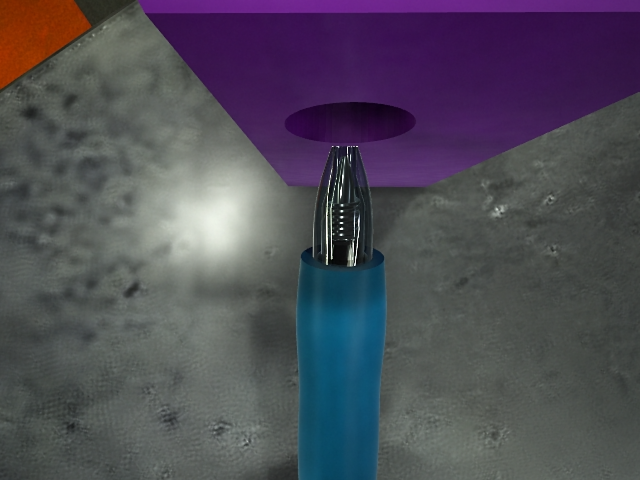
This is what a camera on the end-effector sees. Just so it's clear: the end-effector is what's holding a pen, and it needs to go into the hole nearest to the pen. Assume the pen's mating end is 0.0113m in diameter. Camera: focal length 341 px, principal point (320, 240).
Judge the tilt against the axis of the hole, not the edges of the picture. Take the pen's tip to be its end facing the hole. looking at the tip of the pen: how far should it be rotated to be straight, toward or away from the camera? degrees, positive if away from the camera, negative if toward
+16°
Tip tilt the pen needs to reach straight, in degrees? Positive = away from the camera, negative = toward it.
+16°
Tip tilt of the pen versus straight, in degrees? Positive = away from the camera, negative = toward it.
-16°
